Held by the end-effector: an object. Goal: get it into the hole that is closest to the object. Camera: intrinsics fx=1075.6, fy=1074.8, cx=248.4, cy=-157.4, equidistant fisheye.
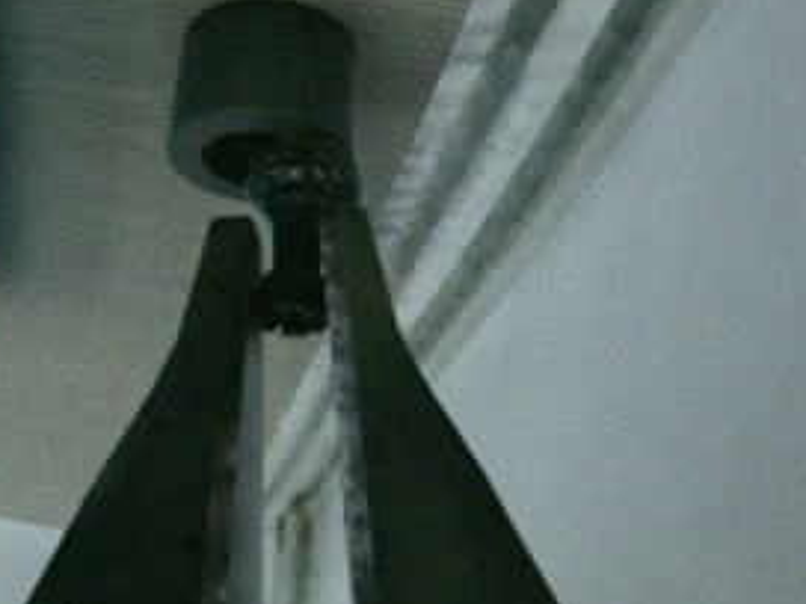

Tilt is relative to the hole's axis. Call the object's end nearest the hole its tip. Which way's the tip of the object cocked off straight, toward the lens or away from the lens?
Away
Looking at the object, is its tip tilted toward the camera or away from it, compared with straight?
away
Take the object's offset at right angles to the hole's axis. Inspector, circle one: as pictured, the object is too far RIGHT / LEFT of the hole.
Right
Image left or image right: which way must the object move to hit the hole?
Image left
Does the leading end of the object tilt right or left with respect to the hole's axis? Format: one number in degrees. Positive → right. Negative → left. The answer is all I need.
1
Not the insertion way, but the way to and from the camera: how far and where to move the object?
6 mm farther from the camera
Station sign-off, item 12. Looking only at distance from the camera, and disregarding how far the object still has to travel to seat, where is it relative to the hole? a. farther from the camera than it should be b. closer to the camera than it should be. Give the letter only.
b
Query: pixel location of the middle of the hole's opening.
[259, 161]
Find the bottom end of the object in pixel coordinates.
[305, 169]
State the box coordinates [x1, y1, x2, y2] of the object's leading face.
[250, 136, 361, 199]
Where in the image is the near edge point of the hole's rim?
[261, 131]
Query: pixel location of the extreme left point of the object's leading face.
[250, 164]
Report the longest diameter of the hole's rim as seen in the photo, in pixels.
117 px
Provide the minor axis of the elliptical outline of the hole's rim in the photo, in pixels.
56 px
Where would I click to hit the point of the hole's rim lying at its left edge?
[200, 156]
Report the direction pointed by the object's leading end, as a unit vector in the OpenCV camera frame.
[0.11, -0.61, 0.79]
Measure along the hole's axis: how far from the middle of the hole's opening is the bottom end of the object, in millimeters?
4 mm
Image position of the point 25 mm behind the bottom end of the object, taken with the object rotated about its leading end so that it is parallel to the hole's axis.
[295, 316]
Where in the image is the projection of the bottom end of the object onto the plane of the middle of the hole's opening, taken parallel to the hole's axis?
[307, 147]
